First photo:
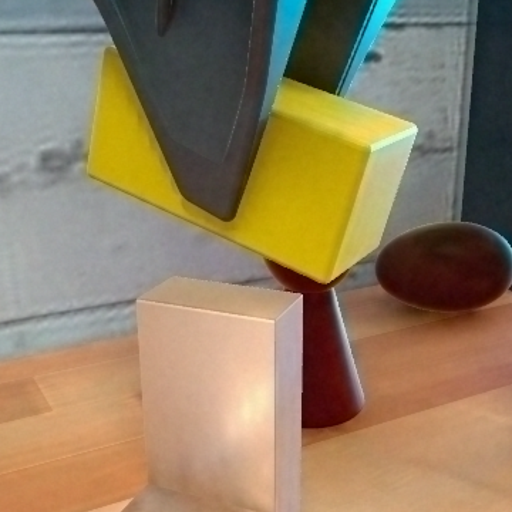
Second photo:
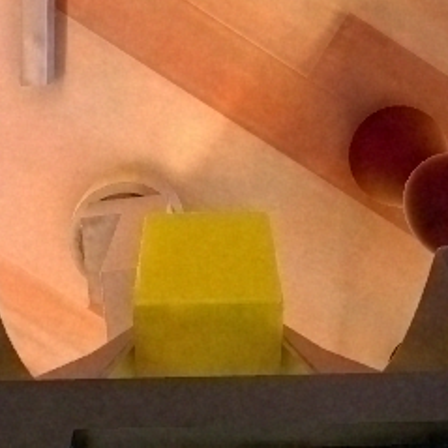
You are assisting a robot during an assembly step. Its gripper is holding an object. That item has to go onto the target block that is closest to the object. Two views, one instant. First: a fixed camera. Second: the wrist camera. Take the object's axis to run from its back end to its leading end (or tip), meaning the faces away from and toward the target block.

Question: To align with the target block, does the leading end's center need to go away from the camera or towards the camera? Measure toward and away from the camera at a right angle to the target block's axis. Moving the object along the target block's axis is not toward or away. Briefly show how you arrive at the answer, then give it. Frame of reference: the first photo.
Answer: The first photo: leading end at (232, 212), target block at (218, 296)
The second photo: leading end at (207, 314), target block at (132, 323)
Let g be the gap along the axis, d the offset away from the first photo's camera, and s the offset to the right in the first photo
s ≈ 3.2 mm
In the first photo it looks 18.0 mm out along the axis: 0.94 g + 0.35 d = 18.0
In the second photo it looks -4.9 mm out along the axis: 0.49 g - 0.6 d + 0.64 s = -4.9
Solving: g = 11.4 mm, d = 20.9 mm
Answer: towards
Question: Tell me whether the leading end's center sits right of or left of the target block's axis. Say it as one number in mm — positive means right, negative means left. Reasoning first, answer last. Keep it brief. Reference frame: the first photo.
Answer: Leading end at (232, 212), target block at (218, 296)
Gap along the axis ≈ 11.5 mm
Pushed straight on, it lands at (233, 262)
Its miss has a component of 15.5 px right
Scale that way ≈ 4.78 px/mm
Offset = 15.5 / 4.78 = 3.2 mm
Answer: 3.2
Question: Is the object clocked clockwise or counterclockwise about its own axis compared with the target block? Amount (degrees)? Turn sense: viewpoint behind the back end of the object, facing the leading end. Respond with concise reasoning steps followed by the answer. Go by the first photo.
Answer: Across its leading end, its midline runs from (124, 164) to (354, 266)
Matched to the target block, that would run from (116, 167) to (359, 262)
So it's rolled about 6° clockwise
Answer: 6° clockwise
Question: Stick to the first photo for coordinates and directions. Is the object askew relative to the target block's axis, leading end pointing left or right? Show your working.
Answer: Leading end at (232, 212)
10 mm back along its center line: (242, 169)
If it were straight, that would be at (231, 166)
The difference has a component of 10.8 px right
At about 4.71 px/mm, that's 10.8 / 4.71 = 2.3 mm
Its back end leans asin(2.3 / 10) = 13° that way, so its leading end points left
Answer: left
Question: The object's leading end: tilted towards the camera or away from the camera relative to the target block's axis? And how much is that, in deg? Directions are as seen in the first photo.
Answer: 8° away
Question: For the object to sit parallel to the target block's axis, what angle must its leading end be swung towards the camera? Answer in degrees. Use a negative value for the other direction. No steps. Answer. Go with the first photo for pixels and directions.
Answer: 8
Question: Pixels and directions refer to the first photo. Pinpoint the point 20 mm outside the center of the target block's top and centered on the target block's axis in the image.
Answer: (216, 196)
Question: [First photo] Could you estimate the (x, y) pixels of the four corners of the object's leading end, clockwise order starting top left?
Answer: (82, 176), (160, 154), (379, 248), (325, 288)
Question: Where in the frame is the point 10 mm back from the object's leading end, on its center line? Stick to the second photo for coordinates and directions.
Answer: (208, 348)
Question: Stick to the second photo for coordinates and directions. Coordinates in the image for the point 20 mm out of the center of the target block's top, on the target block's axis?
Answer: (122, 370)
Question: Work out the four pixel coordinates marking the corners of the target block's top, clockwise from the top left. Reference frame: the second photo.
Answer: (97, 271), (155, 264), (168, 374), (109, 382)
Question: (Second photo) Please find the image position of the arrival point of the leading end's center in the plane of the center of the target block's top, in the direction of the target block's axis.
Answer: (207, 291)
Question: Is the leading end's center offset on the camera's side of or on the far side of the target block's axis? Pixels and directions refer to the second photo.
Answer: camera's side
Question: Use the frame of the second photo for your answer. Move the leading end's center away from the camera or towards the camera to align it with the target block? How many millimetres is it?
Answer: 10.2 mm away
